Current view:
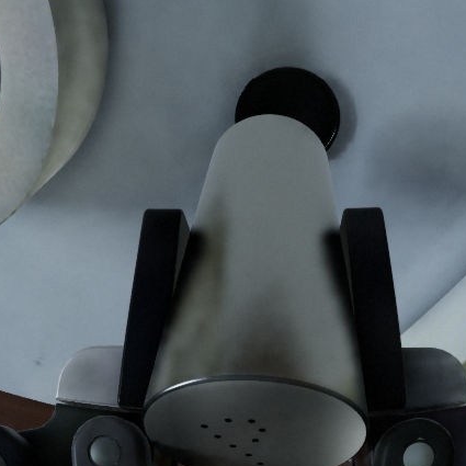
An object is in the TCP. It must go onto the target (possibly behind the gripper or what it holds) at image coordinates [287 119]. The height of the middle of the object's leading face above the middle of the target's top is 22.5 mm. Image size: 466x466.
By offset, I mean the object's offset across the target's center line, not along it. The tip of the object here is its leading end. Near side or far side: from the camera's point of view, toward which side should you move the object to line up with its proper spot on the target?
Near side
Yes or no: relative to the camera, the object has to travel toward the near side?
Yes
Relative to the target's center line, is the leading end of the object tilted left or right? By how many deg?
Right, 1°
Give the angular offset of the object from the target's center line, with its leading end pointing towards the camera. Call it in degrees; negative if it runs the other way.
7
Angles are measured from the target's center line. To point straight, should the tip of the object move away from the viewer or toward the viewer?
away
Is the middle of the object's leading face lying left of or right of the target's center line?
Left
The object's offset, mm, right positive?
-6 mm
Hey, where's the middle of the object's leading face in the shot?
[269, 169]
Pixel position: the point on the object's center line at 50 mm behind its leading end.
[262, 303]
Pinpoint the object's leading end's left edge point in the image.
[211, 169]
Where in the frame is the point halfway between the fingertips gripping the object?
[263, 232]
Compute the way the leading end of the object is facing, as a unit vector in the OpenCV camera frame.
[0.06, -0.46, 0.89]
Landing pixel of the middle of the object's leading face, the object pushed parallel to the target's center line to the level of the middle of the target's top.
[270, 141]
